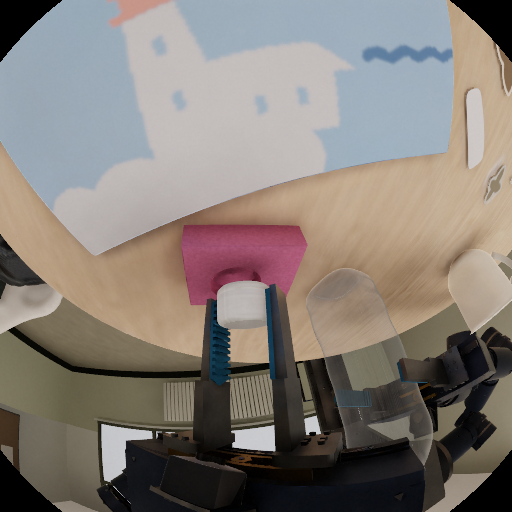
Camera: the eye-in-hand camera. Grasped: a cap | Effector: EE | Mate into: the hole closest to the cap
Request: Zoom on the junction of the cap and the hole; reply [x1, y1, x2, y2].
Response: [190, 220, 320, 350]
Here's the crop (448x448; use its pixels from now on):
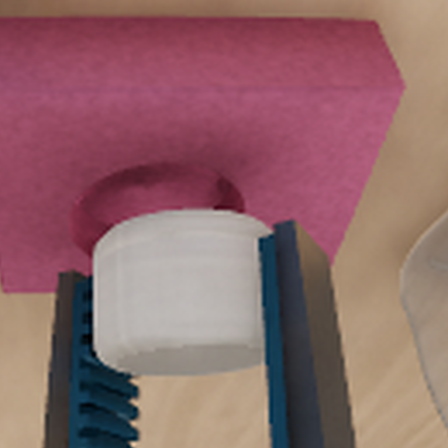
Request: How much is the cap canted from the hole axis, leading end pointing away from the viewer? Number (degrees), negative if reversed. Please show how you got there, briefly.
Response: If it were straight, the cap would be seen about 55° from end-on
It's seen about 70° from end-on
Its back end leans 70 - 55 = 15° away from the viewer, so its leading end points toward the viewer
So: -15
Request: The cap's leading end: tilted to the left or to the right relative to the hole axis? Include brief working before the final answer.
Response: Leading end at (186, 240)
20 mm back along its center line: (193, 351)
If it were straight, that would be at (201, 340)
The difference has a component of 9.6 px to the left
At about 6.1 px/mm, that's 9.6 / 6.1 = 1.6 mm
Its back end leans asin(1.6 / 20) = 5° that way, so its leading end points to the right
So: right
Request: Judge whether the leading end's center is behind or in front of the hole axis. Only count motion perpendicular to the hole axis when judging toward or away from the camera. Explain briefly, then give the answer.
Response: Leading end at (186, 240), hole at (157, 221)
Gap along the axis ≈ 12.5 mm
Pushed straight in, it lands at (178, 185)
Its miss has a component of 32.9 px toward the viewer
Scale that way ≈ 3.19 px/mm
Offset = 32.9 / 3.19 = 10.3 mm
So: in front
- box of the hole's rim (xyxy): [68, 163, 245, 270]
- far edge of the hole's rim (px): (164, 269)
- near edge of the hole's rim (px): (148, 164)
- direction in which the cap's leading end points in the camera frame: [-0.07, -0.87, 0.48]
